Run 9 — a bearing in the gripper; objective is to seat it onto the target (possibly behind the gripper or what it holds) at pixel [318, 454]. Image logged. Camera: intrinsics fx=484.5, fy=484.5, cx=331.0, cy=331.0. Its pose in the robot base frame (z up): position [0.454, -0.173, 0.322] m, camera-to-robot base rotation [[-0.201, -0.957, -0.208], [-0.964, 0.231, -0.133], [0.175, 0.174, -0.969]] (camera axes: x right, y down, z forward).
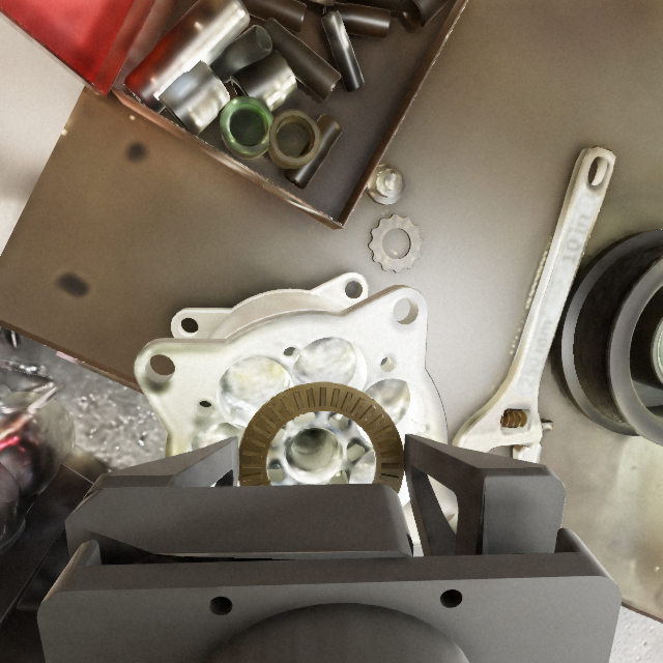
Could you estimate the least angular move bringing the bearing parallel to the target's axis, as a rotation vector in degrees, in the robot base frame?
[7, -7, 0]
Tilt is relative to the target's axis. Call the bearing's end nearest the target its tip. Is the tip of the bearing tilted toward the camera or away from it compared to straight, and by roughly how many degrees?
Away from the camera, 8°
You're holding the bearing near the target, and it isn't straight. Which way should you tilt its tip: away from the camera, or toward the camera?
toward
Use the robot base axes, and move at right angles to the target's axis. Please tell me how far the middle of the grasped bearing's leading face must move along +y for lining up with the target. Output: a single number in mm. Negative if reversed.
0
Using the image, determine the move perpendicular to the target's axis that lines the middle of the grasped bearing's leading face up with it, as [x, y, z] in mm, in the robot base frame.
[-0.5, -0.3, 0.0]
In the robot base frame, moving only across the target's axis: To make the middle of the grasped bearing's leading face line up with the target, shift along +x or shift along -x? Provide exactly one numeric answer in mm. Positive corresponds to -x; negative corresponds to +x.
1
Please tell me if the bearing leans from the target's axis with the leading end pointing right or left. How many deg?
6 degrees right
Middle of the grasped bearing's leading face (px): [321, 463]
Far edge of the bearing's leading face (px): [347, 538]
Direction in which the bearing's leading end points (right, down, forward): [-0.04, -0.08, 1.00]
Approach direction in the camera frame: [-0.18, -0.17, 0.97]
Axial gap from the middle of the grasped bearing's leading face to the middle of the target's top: 10 mm
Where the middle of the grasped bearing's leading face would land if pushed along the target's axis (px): [317, 453]
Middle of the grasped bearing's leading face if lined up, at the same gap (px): [322, 464]
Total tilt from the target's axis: 10 degrees
